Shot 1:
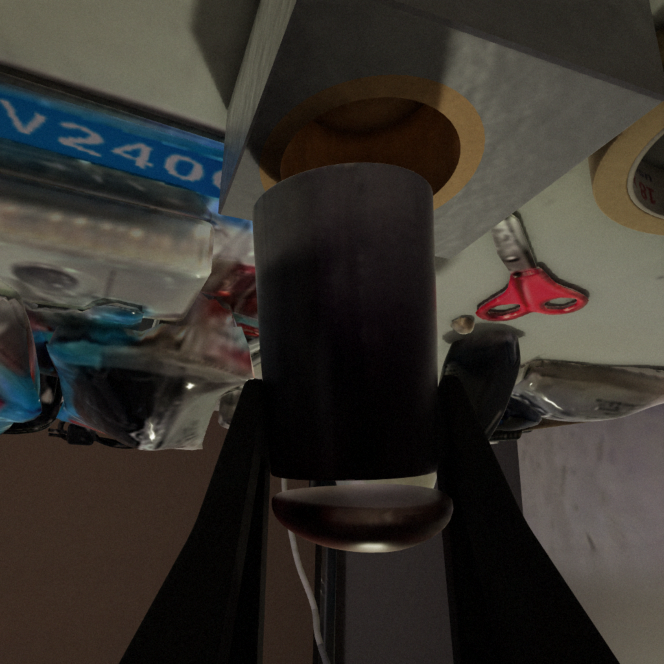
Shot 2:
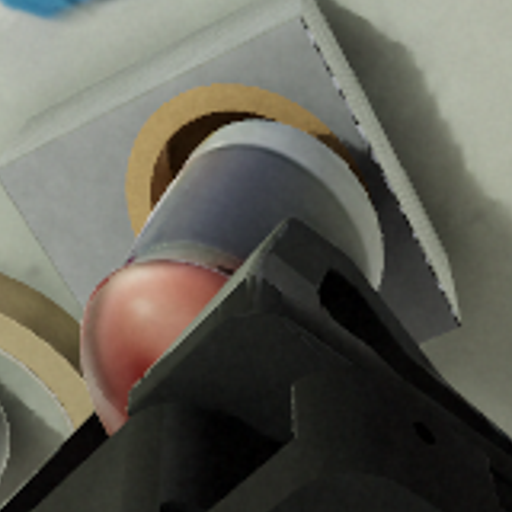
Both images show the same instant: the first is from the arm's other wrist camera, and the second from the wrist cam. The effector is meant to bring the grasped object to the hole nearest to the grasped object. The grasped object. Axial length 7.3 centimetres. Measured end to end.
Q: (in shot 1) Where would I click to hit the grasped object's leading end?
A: (340, 210)
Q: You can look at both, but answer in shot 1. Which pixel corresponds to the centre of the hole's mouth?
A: (367, 170)
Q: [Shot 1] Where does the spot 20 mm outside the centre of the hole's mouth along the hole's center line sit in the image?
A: (367, 244)
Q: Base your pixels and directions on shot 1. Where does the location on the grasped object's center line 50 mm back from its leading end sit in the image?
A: (349, 431)
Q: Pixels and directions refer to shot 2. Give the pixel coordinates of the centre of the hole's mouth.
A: (252, 219)
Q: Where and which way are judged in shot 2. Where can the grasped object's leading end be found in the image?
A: (281, 232)
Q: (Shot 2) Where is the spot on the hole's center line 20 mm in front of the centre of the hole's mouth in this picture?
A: (247, 259)
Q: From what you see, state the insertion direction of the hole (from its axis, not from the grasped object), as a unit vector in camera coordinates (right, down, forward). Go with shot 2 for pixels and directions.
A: [0.14, -0.40, 0.91]
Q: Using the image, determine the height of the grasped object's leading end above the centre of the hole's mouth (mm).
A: 13 mm
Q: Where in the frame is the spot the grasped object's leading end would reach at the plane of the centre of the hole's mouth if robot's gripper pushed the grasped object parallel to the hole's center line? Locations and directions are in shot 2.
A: (282, 207)
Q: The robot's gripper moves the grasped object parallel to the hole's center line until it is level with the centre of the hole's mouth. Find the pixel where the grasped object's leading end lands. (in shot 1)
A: (340, 162)
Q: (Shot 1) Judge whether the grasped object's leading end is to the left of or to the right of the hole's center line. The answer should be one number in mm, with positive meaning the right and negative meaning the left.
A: -6
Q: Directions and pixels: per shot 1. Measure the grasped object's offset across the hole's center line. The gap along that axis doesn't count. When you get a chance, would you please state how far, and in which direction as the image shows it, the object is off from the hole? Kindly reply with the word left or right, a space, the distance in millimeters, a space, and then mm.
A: left 6 mm
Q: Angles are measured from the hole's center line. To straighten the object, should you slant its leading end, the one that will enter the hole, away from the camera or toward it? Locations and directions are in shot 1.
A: away
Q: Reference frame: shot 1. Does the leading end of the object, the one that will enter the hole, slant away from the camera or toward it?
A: toward
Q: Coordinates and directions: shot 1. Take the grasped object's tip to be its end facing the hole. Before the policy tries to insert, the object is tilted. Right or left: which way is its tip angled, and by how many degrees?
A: Left, 3 degrees
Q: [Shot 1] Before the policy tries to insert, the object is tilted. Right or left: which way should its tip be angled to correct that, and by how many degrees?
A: Right, 3 degrees
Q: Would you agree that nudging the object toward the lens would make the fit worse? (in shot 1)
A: Yes
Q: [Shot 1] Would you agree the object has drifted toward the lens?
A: Yes
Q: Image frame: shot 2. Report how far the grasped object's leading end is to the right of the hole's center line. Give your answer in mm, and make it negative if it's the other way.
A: 6
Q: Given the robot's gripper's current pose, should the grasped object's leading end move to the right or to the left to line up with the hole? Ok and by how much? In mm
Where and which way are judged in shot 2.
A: Left, 6 mm
